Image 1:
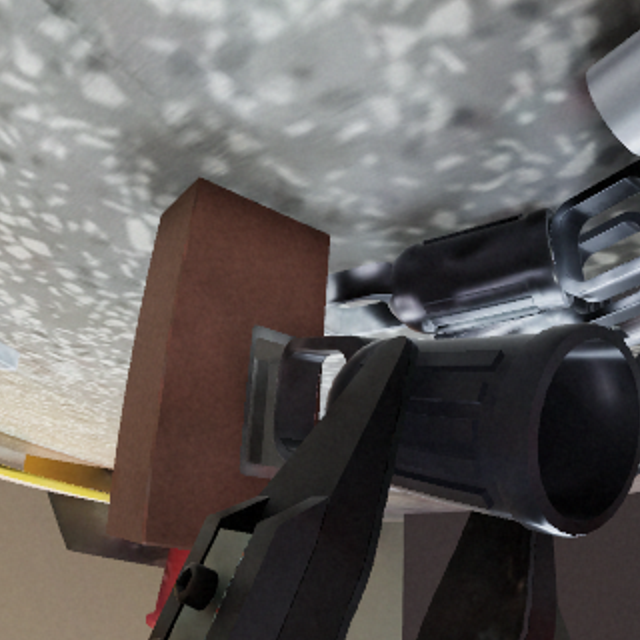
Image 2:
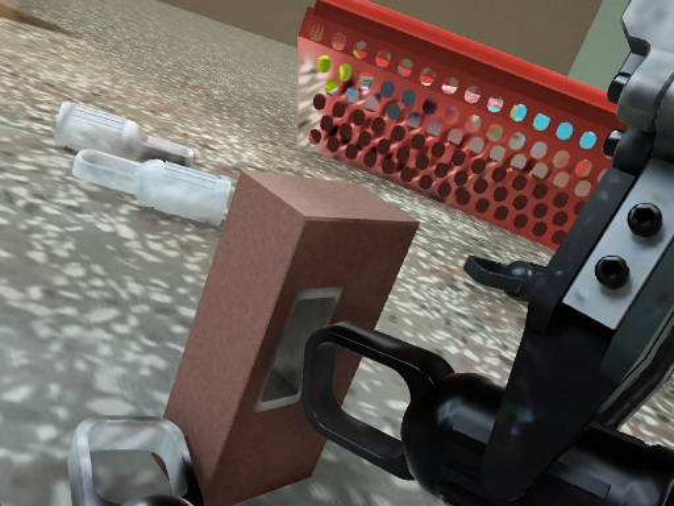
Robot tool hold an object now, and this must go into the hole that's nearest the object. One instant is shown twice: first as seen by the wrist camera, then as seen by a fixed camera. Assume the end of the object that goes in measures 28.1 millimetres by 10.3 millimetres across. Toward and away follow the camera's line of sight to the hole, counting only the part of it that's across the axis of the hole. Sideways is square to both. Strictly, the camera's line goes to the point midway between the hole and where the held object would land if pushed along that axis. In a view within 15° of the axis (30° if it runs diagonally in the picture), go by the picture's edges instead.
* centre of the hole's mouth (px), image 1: (274, 403)
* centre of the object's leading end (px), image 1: (293, 398)
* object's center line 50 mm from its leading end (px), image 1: (434, 421)
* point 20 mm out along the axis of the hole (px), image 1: (323, 390)
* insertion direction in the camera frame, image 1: [-0.67, 0.40, 0.63]
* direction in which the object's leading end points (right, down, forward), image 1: [-0.59, 0.20, 0.78]
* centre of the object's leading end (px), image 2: (314, 368)
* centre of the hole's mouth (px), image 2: (297, 350)
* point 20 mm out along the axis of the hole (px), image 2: (347, 396)
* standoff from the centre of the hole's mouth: 8 mm
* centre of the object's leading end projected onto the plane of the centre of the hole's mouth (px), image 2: (296, 351)
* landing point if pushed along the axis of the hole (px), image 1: (275, 402)
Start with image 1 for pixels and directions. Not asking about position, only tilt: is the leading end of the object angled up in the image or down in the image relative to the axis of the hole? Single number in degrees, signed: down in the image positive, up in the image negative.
-12
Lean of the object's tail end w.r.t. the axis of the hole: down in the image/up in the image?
down
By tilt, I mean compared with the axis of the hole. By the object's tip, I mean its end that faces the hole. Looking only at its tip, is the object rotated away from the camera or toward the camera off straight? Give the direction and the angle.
Away from the camera, 10°
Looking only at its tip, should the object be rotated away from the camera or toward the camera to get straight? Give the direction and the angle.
Toward the camera, 10°
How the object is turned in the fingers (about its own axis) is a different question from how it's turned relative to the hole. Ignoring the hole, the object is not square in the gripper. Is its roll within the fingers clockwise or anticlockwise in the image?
Anticlockwise
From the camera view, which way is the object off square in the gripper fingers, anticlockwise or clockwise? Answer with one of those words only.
anticlockwise
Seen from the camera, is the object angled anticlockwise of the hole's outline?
Yes
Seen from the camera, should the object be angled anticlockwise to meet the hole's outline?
No
